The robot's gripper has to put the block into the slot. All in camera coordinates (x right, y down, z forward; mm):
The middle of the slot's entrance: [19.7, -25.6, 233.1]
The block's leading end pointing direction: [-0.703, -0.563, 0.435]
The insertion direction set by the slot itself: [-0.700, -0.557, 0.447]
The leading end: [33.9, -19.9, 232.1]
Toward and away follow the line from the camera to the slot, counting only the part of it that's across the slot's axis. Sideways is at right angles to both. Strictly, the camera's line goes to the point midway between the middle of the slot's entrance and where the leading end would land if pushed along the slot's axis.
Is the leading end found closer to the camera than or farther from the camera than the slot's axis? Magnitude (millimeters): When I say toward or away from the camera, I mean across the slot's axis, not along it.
farther, 6.2 mm
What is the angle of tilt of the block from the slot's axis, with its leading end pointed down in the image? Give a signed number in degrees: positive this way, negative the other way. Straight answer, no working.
-0.2
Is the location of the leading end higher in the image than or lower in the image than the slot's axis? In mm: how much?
higher, 3.4 mm
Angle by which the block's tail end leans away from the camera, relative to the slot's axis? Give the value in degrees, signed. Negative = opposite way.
0.7
